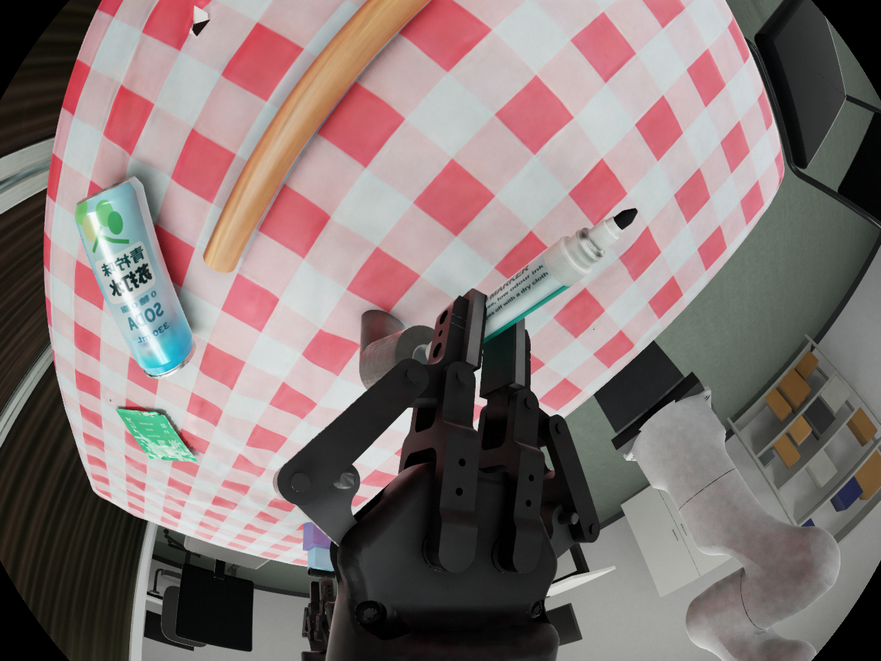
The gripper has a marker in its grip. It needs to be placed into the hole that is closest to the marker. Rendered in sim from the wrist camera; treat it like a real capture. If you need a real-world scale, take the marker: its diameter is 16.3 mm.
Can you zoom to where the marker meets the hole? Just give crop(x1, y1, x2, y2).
crop(360, 260, 540, 440)
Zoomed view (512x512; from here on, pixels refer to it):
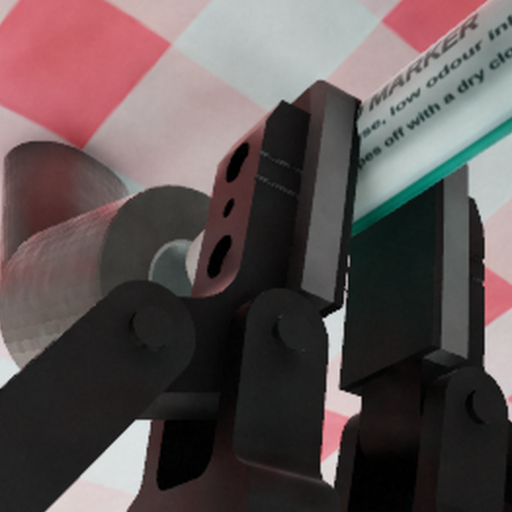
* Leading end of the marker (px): x=219, y=271
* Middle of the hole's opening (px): x=186, y=284
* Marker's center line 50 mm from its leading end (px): x=377, y=157
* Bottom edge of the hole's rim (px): x=196, y=325
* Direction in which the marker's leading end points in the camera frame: [-0.49, 0.40, 0.77]
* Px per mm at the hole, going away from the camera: 3.8
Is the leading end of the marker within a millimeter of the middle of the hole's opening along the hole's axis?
No
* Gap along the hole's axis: 16.7 mm
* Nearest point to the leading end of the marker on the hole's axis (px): x=236, y=272
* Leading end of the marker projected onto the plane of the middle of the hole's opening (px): x=169, y=283
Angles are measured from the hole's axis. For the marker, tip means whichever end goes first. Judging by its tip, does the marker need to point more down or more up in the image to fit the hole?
up
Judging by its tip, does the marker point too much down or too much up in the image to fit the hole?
down
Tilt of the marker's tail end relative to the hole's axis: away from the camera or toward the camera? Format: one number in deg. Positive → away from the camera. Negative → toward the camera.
-4.8
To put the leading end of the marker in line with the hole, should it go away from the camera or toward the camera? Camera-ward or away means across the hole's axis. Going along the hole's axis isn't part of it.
Away
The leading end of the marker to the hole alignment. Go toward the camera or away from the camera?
Away
